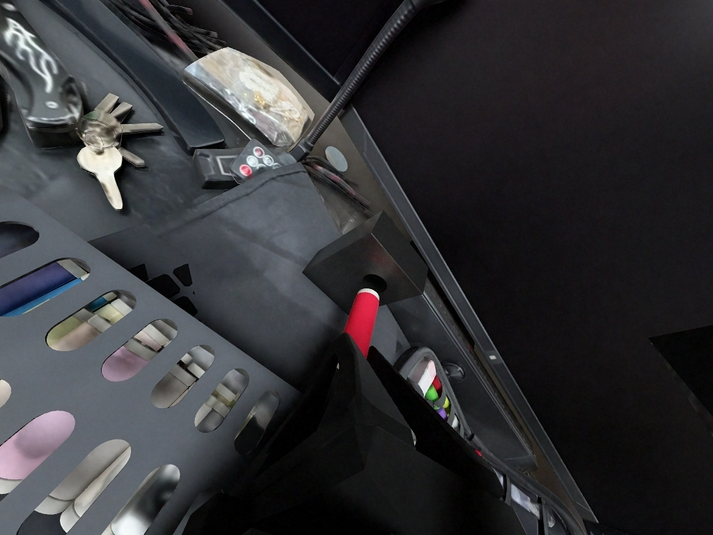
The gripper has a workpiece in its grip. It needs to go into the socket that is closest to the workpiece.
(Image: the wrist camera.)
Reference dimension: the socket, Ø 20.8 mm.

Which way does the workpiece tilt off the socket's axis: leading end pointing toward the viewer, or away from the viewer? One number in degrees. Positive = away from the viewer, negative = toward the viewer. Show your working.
Leading end at (368, 296)
30 mm back along its center line: (359, 327)
If it were straight, that would be at (354, 330)
The difference has a component of 3.2 px toward the viewer
At about 0.76 px/mm, that's 3.2 / 0.76 = 4.2 mm
Its tail end leans asin(4.2 / 30) = 8° that way, so its leading end points away from the viewer
Final answer: 8
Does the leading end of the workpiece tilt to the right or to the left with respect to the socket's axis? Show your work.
Leading end at (368, 296)
30 mm back along its center line: (359, 327)
If it were straight, that would be at (354, 330)
The difference has a component of 3.6 px to the right
At about 1.53 px/mm, that's 3.6 / 1.53 = 2.4 mm
Its tail end leans asin(2.4 / 30) = 5° that way, so its leading end points to the left
Final answer: Left
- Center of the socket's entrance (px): (374, 283)
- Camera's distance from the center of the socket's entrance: 18.6 cm
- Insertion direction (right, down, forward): [0.34, -0.65, 0.68]
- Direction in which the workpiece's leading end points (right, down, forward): [0.24, -0.58, 0.78]
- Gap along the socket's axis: 16.0 mm
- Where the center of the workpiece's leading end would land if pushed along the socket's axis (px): (374, 281)
